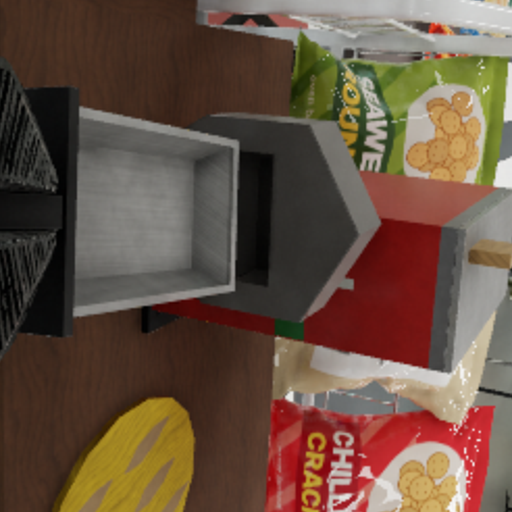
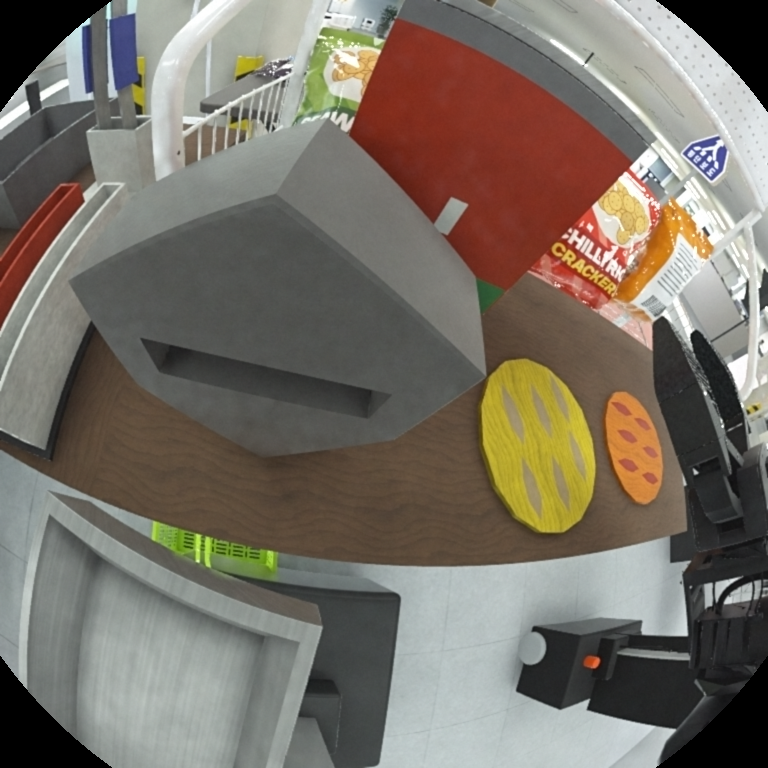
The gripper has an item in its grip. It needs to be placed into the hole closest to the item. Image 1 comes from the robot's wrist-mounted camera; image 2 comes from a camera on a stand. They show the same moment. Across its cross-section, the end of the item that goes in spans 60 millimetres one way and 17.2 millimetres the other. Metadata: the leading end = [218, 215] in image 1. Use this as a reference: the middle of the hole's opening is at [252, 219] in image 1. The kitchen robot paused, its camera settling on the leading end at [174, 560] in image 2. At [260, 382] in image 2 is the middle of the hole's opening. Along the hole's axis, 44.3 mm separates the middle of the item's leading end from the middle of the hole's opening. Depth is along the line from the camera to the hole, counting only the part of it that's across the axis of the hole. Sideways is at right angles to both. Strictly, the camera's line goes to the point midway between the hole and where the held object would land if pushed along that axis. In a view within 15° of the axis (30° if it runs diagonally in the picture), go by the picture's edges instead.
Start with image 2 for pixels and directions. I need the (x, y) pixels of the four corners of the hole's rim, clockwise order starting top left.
[139, 337], [392, 394], [368, 418], [159, 372]
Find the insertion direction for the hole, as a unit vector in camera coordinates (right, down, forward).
[0.07, -0.90, 0.44]
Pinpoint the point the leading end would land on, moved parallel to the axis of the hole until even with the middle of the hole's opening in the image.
[218, 358]
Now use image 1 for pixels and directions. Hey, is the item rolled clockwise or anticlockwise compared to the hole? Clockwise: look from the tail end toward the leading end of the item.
anticlockwise
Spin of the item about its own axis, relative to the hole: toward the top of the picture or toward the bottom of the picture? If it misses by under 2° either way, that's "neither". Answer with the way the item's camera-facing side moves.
up
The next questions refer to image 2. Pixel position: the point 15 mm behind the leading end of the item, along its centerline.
[158, 624]
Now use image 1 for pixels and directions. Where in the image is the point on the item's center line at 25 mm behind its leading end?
[183, 214]
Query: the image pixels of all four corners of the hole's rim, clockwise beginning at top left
[236, 150], [273, 154], [267, 286], [231, 280]
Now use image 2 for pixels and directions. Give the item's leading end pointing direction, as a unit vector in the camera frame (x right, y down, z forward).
[0.24, -0.85, 0.48]
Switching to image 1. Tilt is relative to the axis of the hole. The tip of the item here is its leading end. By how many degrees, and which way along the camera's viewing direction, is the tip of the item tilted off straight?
4° away from the camera
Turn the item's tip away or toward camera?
toward
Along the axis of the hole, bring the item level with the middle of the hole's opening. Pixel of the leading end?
[268, 199]
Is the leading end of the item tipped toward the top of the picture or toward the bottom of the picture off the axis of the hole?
down
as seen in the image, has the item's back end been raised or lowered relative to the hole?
it's been raised.
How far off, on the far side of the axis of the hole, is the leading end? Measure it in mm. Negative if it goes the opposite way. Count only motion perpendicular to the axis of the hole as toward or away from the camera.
-11.4
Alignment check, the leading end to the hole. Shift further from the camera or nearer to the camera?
further
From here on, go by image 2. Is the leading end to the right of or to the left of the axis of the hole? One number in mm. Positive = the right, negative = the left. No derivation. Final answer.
-11.4
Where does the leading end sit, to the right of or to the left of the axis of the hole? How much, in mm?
11.4 mm left
